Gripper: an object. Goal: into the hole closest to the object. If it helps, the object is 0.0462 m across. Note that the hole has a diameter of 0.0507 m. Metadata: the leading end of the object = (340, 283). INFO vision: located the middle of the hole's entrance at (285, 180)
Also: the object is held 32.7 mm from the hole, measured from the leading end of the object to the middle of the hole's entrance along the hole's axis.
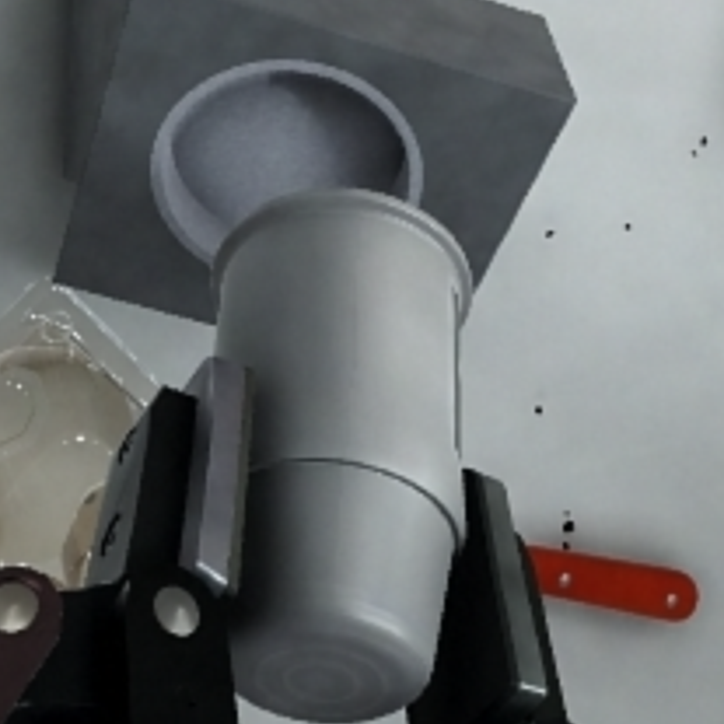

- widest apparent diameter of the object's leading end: 260 px
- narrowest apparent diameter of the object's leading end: 185 px
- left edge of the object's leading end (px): (212, 275)
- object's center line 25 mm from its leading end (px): (334, 394)
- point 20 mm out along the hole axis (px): (282, 239)
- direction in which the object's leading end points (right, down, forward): [0.11, -0.59, 0.80]
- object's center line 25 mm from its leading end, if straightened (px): (342, 384)

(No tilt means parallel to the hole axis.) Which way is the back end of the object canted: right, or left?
It's canted left.

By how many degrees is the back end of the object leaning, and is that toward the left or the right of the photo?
3°, toward the left.

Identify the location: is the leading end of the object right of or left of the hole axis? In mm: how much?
10.7 mm right

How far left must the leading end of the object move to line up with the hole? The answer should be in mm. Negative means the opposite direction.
10.7

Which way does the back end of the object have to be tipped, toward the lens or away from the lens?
Toward the lens
